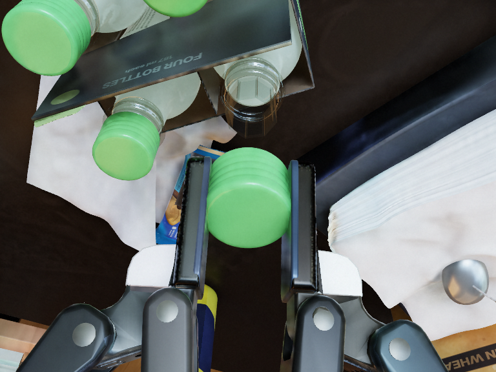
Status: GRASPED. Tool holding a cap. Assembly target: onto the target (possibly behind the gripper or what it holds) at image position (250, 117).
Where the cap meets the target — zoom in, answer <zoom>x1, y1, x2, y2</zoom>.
<zoom>90, 20, 320, 250</zoom>
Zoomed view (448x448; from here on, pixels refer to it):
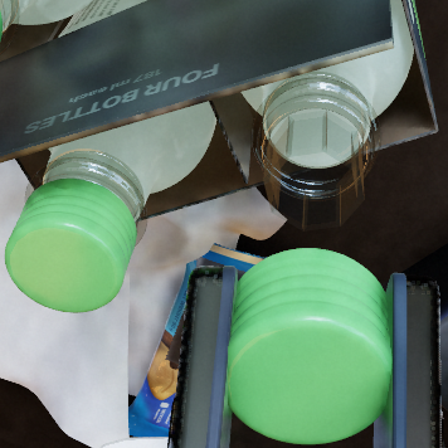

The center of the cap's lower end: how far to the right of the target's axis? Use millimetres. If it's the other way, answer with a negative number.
+0.1

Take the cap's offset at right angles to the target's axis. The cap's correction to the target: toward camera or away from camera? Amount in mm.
Away from camera, 4.5 mm.

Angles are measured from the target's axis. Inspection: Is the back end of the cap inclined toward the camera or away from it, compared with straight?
The back end is inclined 3° toward the camera.

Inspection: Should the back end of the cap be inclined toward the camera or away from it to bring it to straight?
The back end should be inclined 3° away from the camera.

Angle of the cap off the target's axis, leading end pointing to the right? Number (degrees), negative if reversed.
-1
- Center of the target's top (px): [314, 190]
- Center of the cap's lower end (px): [308, 312]
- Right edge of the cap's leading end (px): [389, 315]
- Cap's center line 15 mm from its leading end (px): [307, 375]
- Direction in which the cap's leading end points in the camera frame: [0.01, -0.62, 0.78]
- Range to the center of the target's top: 17.2 cm
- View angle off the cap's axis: 38°
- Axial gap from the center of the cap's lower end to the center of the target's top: 42.2 mm
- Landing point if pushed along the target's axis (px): [315, 170]
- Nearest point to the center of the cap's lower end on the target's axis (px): [307, 333]
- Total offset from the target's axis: 4.5 mm
